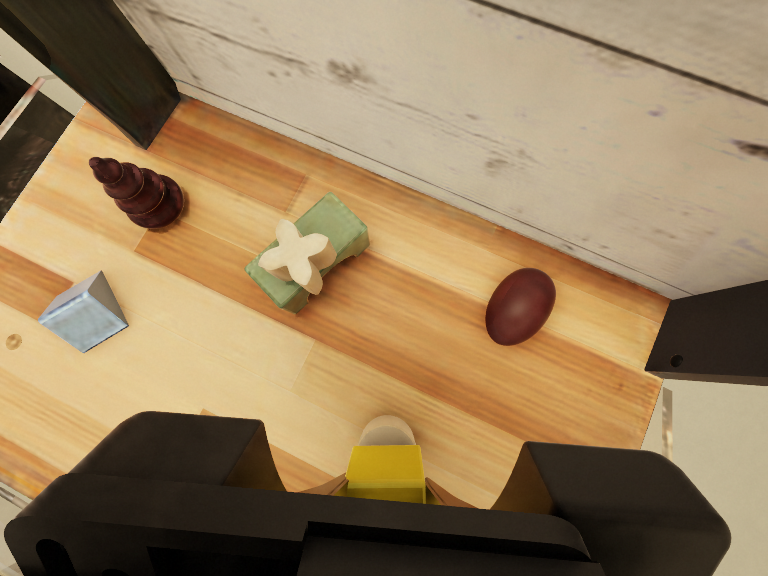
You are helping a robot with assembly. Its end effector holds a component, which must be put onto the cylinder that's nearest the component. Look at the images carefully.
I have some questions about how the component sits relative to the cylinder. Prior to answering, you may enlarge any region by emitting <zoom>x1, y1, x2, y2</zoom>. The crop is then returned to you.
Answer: <zoom>340, 370, 540, 570</zoom>
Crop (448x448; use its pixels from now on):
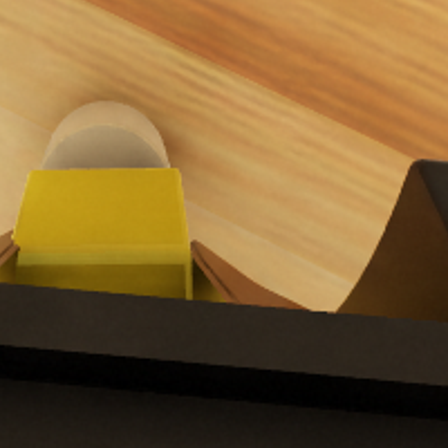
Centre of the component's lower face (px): [106, 240]
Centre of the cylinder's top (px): [104, 198]
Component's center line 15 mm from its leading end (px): [104, 288]
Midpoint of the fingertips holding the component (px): [101, 253]
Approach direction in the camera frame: [0.03, 0.20, 0.98]
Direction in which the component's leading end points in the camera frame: [0.04, -0.02, 1.00]

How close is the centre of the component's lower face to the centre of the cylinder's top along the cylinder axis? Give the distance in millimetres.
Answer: Can't tell exactly from nearly end-on: roughly 0 to 9 mm. A side view would help.
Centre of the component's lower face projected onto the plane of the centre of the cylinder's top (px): [106, 231]

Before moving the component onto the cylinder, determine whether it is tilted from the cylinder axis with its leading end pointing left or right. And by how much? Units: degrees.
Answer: 0 deg

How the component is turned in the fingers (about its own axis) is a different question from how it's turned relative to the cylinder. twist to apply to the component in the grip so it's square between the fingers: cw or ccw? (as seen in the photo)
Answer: cw

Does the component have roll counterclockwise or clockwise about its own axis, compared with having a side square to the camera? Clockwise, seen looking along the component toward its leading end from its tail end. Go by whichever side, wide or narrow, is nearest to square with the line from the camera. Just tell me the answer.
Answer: Counterclockwise

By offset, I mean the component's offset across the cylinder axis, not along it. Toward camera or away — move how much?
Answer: 6.2 mm toward the camera.

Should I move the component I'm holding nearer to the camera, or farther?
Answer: I should move it nearer.

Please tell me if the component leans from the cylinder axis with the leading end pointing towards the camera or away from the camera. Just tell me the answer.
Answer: Towards

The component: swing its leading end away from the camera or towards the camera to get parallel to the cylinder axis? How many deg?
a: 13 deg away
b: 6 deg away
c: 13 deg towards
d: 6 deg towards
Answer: a
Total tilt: 13 deg
